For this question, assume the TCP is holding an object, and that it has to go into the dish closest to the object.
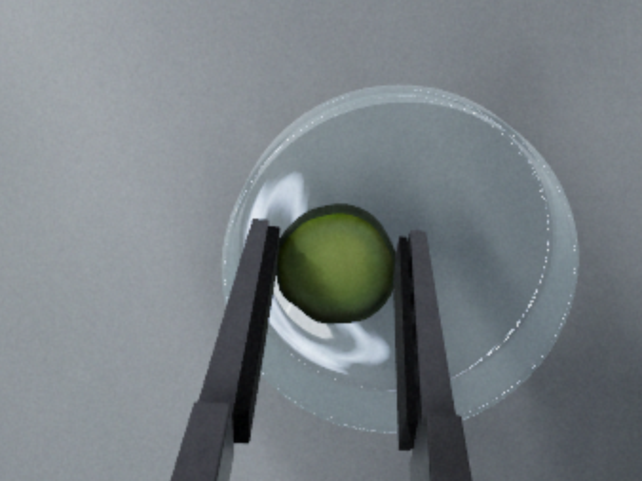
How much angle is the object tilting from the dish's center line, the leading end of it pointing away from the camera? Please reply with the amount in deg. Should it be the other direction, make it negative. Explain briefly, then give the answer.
If it were straight, the object would be seen about 26° from end-on
It's seen about 26° from end-on
Its back end leans 26 - 26 = 0°
=> 0
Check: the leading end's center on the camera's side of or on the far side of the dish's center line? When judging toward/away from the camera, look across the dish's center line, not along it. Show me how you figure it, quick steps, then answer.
Leading end at [336, 262], dish at [403, 272]
Gap along the axis ≈ 3.8 mm
Pushed straight in, it lands at [336, 255]
Its miss has a component of 24.7 px towards the camera
Scale that way ≈ 3.48 px/mm
Offset = 24.7 / 3.48 = 7.1 mm
=> camera's side
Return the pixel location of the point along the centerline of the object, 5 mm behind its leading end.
[335, 271]
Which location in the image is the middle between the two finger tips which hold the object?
[338, 245]
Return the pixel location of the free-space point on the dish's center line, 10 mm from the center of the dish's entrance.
[407, 291]
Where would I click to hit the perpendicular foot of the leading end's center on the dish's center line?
[405, 279]
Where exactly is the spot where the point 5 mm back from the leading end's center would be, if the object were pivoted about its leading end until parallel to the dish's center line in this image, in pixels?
[335, 271]
